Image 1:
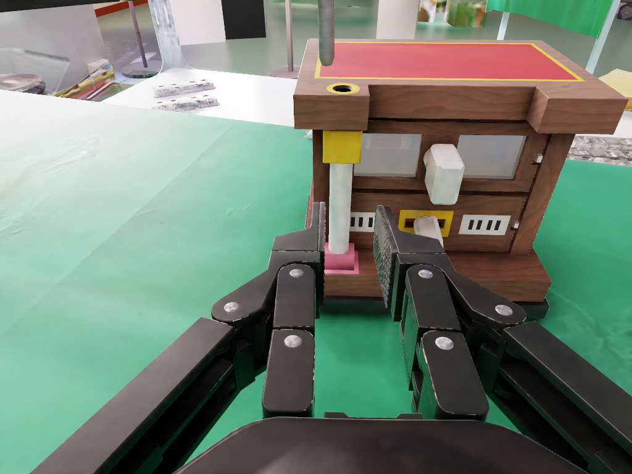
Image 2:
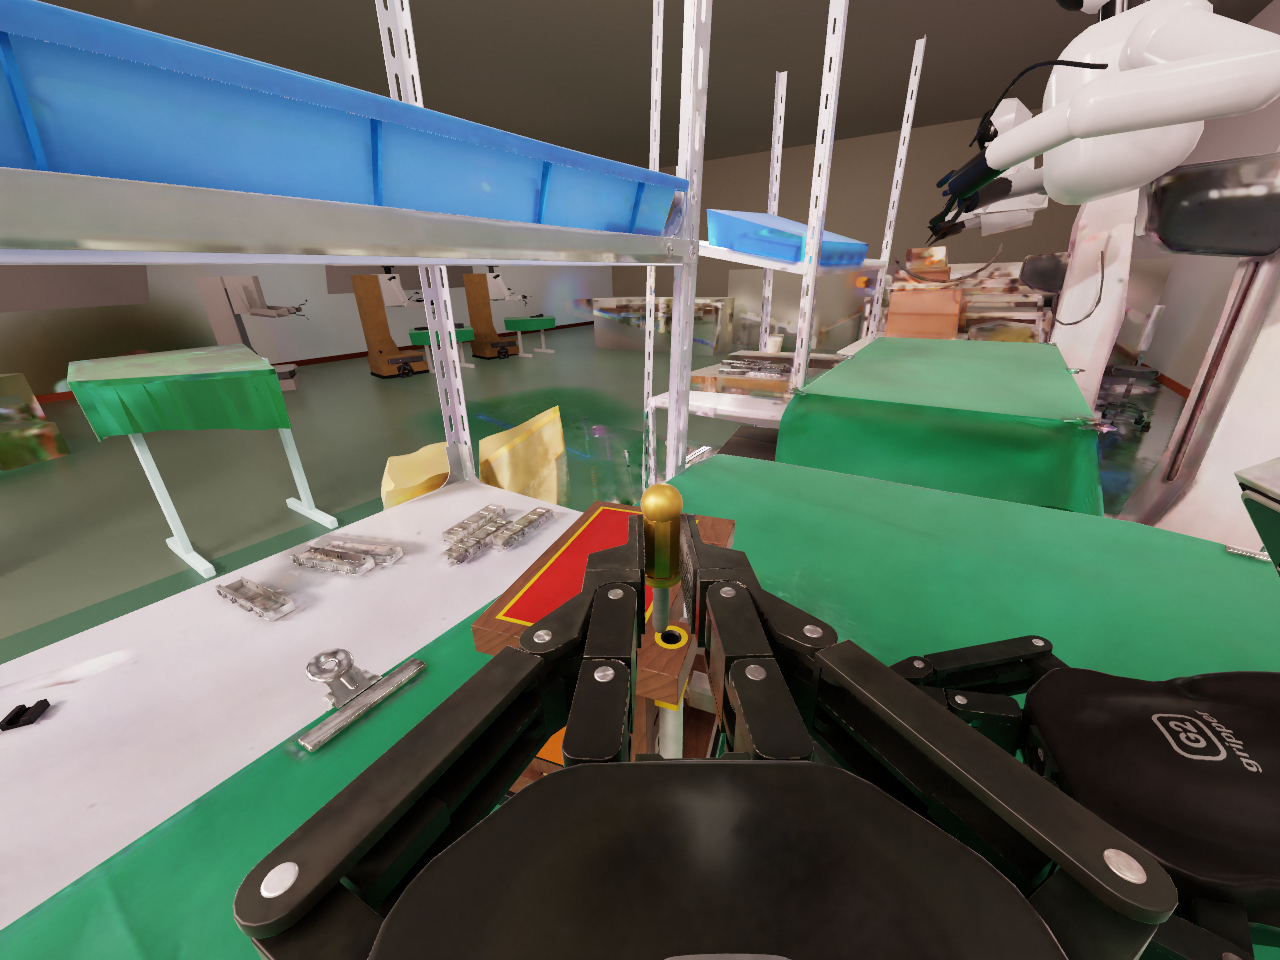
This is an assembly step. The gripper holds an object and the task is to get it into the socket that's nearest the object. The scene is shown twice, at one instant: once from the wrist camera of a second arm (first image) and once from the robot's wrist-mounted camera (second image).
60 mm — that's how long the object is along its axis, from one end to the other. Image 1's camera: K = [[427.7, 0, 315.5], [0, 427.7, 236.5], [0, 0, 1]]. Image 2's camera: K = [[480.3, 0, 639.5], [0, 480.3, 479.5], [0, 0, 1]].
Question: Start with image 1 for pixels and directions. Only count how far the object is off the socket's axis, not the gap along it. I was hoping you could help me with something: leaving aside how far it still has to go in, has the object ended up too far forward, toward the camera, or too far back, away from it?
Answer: back
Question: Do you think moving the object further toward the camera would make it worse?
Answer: No
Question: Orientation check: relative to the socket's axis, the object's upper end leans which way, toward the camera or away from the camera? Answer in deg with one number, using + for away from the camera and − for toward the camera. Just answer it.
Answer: -1
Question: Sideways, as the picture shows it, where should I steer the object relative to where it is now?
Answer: Further right
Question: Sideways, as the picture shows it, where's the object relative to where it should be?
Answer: Too far left
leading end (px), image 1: (326, 64)
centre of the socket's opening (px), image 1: (343, 88)
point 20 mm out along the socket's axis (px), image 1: (345, 33)
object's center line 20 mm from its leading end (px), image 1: (326, 7)
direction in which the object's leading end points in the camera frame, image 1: [0.03, 0.78, 0.62]
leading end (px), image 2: (660, 629)
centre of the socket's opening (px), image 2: (671, 636)
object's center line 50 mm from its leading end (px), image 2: (661, 512)
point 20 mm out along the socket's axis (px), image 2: (671, 594)
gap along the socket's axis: 8.1 mm
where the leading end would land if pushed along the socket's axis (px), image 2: (660, 646)
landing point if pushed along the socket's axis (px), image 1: (326, 86)
